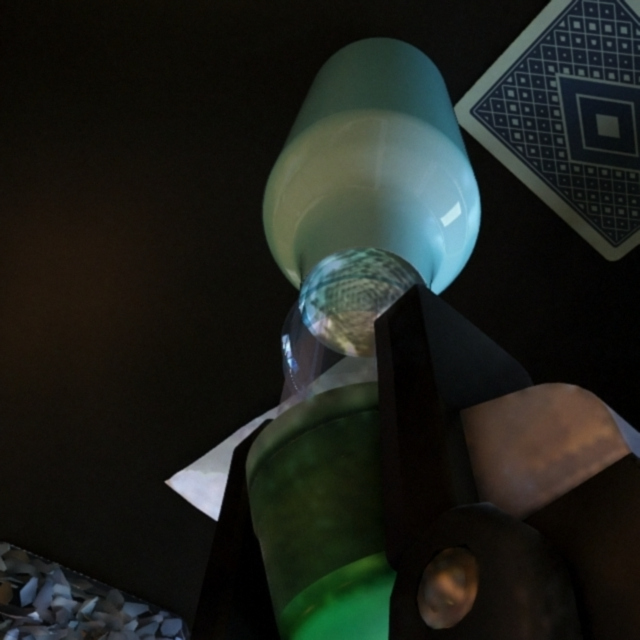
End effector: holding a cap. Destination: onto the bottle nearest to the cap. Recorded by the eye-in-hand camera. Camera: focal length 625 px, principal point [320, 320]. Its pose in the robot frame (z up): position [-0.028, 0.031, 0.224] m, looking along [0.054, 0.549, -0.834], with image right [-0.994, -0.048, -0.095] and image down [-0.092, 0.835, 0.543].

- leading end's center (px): [349, 449]
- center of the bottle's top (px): [355, 431]
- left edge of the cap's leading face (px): [244, 469]
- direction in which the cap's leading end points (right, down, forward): [-0.23, -0.68, 0.69]
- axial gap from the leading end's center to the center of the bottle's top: 5.2 mm
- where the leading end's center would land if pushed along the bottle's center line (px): [351, 420]
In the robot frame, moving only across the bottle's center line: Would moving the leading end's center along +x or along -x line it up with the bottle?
-x
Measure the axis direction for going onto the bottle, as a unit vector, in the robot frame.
[0.00, 0.00, -1.00]
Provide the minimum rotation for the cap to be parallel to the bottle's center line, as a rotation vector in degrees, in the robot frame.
[10, 19, 0]
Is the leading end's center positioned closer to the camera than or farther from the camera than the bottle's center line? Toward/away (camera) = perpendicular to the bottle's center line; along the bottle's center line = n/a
closer
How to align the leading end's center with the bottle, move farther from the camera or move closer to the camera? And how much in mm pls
farther, 1.9 mm
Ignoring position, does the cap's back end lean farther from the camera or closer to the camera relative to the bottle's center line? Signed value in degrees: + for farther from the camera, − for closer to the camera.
11
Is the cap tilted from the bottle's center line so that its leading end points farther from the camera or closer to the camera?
closer
